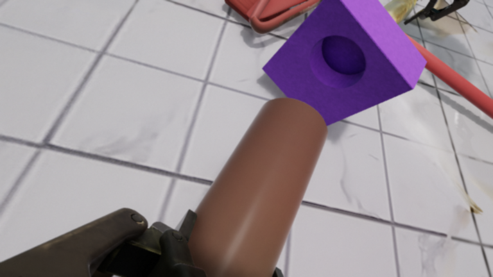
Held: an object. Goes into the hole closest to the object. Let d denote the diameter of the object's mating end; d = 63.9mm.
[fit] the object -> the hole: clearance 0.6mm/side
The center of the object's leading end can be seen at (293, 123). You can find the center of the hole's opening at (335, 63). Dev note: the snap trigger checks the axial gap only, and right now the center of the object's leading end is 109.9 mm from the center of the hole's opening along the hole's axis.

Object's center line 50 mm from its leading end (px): (270, 167)

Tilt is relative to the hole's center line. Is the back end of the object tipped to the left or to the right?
right

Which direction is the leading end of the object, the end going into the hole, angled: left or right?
left

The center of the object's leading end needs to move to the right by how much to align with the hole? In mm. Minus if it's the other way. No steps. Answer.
-6.5

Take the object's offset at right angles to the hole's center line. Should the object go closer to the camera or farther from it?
Farther
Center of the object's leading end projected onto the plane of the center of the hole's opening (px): (342, 64)
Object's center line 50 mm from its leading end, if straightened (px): (261, 160)
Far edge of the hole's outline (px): (320, 81)
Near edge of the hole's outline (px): (354, 41)
